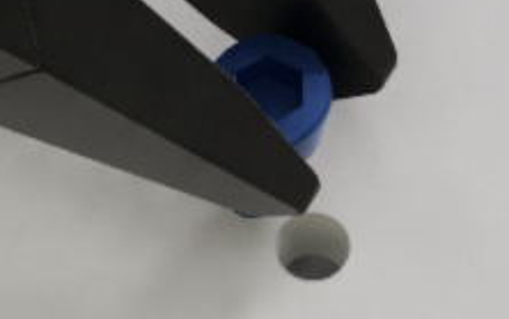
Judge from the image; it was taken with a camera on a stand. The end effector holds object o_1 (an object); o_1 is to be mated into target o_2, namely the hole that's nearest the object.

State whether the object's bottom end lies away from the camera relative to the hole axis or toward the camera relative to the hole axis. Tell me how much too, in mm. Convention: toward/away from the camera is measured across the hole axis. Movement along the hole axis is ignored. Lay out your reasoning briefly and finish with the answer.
Leading end at [254, 187], hole at [312, 245]
Gap along the axis ≈ 5.9 mm
Pushed straight in, it lands at [256, 207]
Its miss has a component of 41.3 px away from the camera
Scale that way ≈ 7.33 px/mm
Offset = 41.3 / 7.33 = 5.6 mm
Answer: away, 5.6 mm

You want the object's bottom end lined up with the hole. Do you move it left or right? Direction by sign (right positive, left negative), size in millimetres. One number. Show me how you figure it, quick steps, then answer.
Leading end at [254, 187], hole at [312, 245]
Gap along the axis ≈ 5.9 mm
Pushed straight in, it lands at [256, 207]
Its miss has a component of 53.8 px left
Scale that way ≈ 8.09 px/mm
Offset = 53.8 / 8.09 = 6.7 mm
Answer: 6.7

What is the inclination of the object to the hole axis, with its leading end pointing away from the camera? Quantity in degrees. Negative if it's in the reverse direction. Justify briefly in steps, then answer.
Leading end at [254, 187]
20 mm back along its center line: [264, 120]
If it were straight, that would be at [246, 109]
The difference has a component of 12.2 px toward the camera
At about 8.22 px/mm, that's 12.2 / 8.22 = 1.5 mm
Its top leans asin(1.5 / 20) = 4° that way, so its leading end points away from the camera
Answer: 4
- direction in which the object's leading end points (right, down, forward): [0.08, 0.31, 0.95]
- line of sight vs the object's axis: 21 deg
